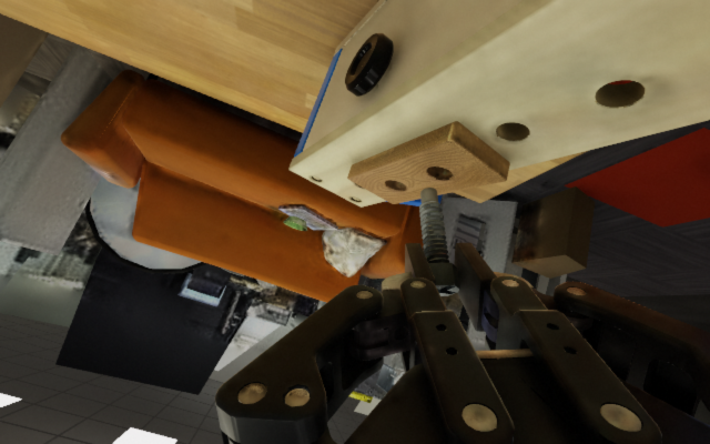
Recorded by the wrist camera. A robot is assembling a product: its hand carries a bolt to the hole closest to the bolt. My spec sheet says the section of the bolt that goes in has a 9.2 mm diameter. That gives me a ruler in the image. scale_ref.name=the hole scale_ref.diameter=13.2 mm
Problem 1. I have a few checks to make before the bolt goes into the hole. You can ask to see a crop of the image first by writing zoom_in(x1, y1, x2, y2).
zoom_in(370, 90, 500, 220)
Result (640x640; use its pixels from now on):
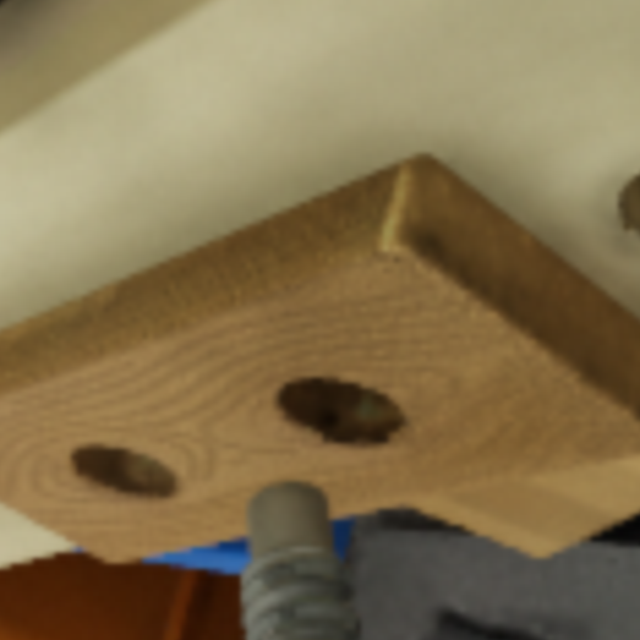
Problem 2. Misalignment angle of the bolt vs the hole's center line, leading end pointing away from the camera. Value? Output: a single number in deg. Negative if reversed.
10
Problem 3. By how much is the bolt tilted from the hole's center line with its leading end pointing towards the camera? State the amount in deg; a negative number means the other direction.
-10
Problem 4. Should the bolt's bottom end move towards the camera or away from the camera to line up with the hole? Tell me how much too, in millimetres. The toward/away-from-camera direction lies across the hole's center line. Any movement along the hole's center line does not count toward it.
towards, 0.7 mm
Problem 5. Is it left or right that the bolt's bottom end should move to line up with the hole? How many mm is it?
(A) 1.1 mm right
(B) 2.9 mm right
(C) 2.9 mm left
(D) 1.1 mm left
B
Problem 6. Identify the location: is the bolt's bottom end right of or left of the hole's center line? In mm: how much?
left, 2.9 mm
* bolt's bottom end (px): [286, 501]
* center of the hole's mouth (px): [339, 412]
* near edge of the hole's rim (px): [347, 383]
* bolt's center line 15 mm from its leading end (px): [301, 628]
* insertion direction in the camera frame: [0.30, -0.91, 0.28]
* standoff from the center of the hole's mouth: 10.9 mm
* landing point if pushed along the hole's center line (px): [311, 409]
